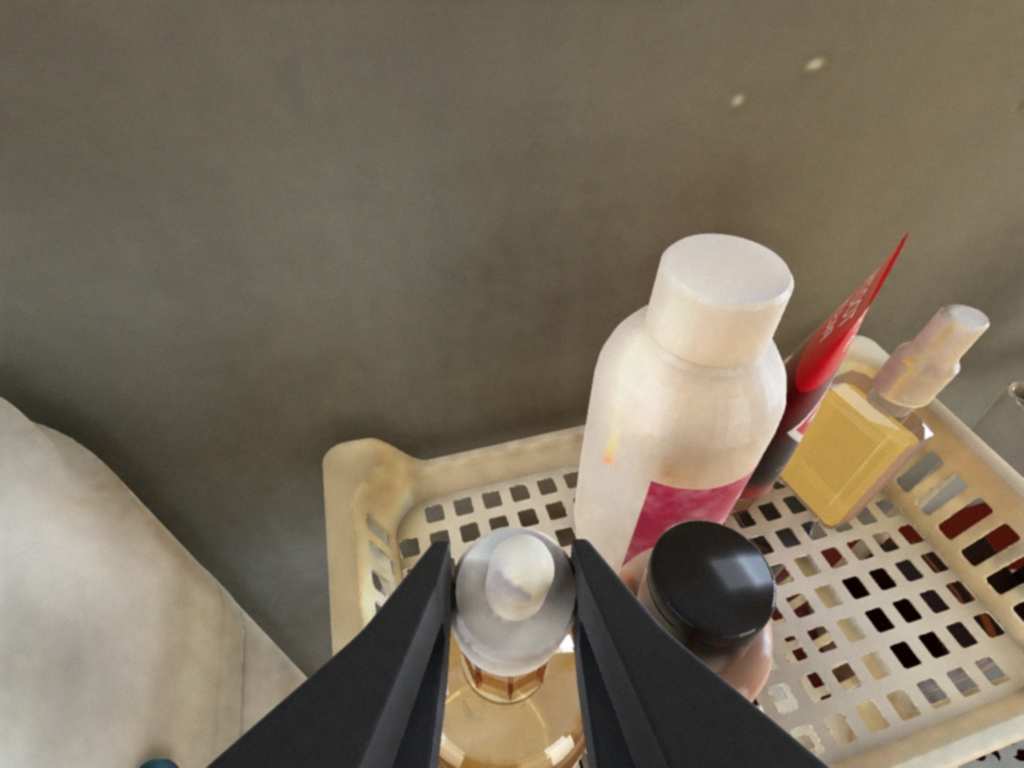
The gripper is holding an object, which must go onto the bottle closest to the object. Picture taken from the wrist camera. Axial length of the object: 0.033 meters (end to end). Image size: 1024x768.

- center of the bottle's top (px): (506, 630)
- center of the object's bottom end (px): (509, 609)
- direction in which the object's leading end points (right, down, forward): [-0.01, 0.54, 0.84]
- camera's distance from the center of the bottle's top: 12.2 cm
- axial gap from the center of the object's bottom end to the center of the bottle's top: 3.2 mm
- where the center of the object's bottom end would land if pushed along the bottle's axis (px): (509, 615)

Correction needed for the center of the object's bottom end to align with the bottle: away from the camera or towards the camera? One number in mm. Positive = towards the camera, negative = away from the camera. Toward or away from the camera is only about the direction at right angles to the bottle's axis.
3.1

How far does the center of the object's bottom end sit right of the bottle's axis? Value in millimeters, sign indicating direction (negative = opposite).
0.5

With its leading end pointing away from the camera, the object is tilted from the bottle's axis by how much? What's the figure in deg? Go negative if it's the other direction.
10.5

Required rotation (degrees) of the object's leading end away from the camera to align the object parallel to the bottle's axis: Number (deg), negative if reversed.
-10.5

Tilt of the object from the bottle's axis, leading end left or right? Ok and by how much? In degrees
left, 0.1°
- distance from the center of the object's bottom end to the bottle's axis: 3.1 mm
